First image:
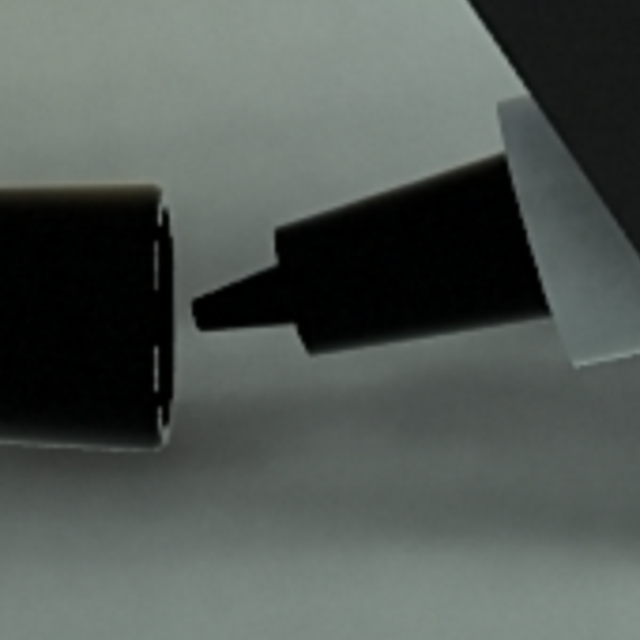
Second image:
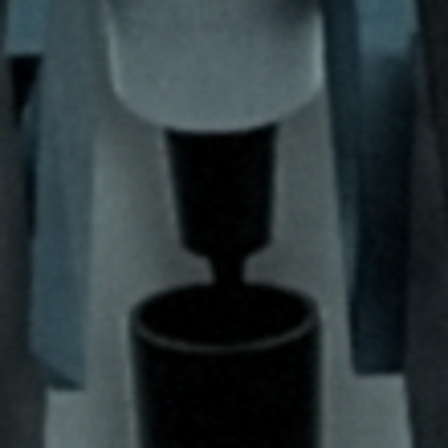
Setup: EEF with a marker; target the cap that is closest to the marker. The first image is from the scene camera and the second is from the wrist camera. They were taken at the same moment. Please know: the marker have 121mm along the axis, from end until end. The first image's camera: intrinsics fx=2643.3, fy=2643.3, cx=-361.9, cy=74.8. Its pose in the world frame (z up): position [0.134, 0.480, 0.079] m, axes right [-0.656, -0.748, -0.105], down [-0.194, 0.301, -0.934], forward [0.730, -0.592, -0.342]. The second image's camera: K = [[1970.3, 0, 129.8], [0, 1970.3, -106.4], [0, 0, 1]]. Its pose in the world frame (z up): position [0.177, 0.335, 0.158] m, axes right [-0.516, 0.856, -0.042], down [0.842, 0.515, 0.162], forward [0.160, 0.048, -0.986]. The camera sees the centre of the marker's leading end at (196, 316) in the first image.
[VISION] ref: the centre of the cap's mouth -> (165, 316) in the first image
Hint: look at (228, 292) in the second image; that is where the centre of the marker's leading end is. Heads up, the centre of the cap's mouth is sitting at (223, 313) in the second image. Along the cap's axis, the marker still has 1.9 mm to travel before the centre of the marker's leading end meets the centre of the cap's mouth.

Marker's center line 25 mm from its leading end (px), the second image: (214, 17)
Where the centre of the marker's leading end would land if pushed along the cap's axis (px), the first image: (164, 315)
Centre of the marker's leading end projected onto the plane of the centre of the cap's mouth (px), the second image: (229, 314)
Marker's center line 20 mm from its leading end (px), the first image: (536, 232)
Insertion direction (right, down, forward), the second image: [0.05, 0.99, 0.16]
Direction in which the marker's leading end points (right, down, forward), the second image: [0.06, 0.90, 0.43]
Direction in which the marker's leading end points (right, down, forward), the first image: [-0.89, 0.27, 0.36]
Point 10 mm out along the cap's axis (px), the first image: (337, 319)
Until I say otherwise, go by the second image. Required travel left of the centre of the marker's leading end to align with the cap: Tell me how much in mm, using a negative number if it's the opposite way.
0
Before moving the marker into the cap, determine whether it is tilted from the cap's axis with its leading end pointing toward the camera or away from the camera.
Away
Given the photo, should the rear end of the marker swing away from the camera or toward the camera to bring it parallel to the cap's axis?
Away
